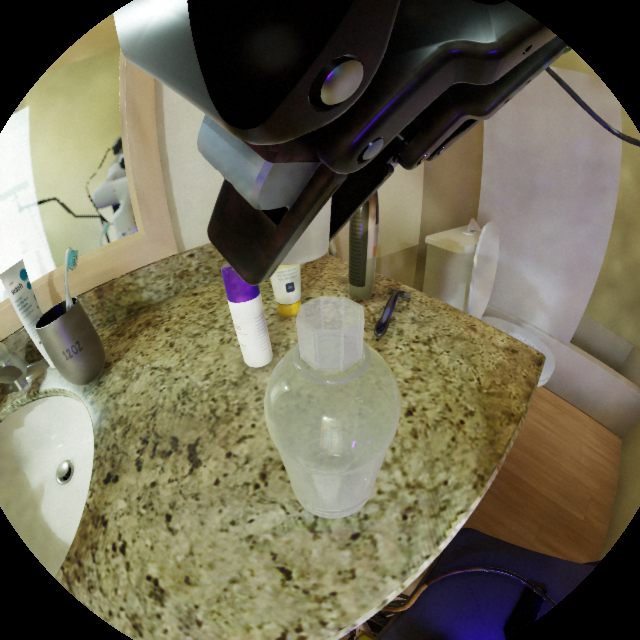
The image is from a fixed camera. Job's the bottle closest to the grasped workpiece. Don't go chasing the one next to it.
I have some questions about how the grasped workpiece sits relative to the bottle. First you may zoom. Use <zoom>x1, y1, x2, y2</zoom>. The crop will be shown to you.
<zoom>210, 140, 440, 370</zoom>
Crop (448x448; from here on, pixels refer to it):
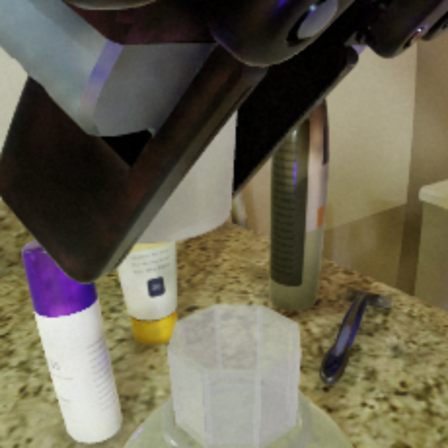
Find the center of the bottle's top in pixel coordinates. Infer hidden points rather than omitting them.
(234, 335)
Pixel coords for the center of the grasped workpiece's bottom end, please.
(140, 206)
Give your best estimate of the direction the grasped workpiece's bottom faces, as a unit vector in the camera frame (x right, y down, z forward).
[-0.06, 0.79, 0.61]
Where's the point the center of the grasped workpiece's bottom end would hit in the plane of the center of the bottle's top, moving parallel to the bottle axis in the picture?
(154, 323)
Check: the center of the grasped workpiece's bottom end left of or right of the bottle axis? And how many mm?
13.4 mm left
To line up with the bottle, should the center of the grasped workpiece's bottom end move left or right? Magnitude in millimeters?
13.4 mm right
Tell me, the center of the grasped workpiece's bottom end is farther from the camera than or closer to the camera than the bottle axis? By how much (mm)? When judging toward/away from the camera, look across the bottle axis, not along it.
6.1 mm farther
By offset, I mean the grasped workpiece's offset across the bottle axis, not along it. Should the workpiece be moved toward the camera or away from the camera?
toward the camera
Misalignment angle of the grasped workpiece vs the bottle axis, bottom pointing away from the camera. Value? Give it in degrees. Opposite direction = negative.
4
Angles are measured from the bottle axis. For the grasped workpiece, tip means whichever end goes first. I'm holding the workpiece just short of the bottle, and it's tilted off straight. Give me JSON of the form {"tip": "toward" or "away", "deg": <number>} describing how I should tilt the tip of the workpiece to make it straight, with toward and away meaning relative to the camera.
{"tip": "toward", "deg": 4}
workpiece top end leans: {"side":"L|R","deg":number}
{"side":"R","deg":6}
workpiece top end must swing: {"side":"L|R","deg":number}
{"side":"L","deg":6}
